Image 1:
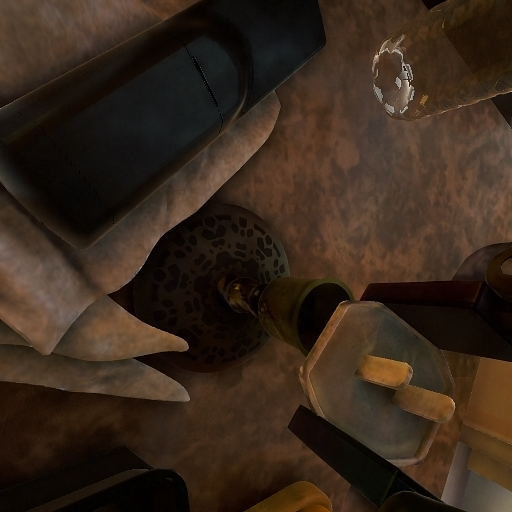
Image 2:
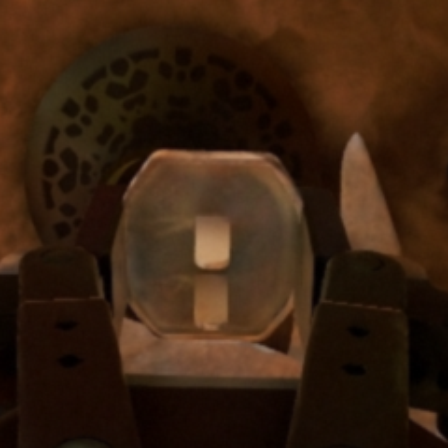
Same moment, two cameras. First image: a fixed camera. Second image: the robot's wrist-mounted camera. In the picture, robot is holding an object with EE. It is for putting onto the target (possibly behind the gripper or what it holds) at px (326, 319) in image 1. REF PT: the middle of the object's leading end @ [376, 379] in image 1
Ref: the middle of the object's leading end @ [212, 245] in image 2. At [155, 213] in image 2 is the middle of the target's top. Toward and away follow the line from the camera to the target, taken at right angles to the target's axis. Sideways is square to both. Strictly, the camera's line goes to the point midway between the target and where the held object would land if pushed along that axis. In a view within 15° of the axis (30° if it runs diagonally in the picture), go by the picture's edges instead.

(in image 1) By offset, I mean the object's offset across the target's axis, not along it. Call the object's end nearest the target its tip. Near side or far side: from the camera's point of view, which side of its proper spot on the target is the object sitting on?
Near side

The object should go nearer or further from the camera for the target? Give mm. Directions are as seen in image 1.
Further, 5.9 mm.

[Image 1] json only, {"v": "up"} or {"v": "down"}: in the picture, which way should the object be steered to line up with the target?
{"v": "up"}

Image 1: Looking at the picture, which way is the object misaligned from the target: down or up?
Down

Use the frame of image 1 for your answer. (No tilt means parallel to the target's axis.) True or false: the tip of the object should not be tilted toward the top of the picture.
False

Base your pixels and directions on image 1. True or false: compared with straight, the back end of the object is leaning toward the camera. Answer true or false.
true

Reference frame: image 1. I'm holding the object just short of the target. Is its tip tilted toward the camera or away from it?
Away from the camera.
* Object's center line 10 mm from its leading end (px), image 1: [401, 386]
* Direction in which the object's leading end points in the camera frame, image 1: [-0.27, 0.16, 0.95]
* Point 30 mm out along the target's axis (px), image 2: [145, 234]
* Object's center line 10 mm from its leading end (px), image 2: [211, 271]
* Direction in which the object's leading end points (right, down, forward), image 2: [0.01, -0.50, 0.86]
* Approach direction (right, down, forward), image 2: [0.00, -0.20, 0.98]
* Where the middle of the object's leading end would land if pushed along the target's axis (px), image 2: [212, 223]
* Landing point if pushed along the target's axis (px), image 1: [304, 348]

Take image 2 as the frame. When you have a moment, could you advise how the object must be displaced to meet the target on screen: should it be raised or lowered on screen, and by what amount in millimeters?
Raised, 2.3 mm

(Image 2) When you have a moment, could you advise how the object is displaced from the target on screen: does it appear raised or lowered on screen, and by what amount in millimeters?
Lowered, 2.3 mm

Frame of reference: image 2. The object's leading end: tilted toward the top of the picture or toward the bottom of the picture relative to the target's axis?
Up

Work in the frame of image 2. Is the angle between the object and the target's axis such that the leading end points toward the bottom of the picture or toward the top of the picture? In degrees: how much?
19° up

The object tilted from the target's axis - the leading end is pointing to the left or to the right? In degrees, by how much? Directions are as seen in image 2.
0°
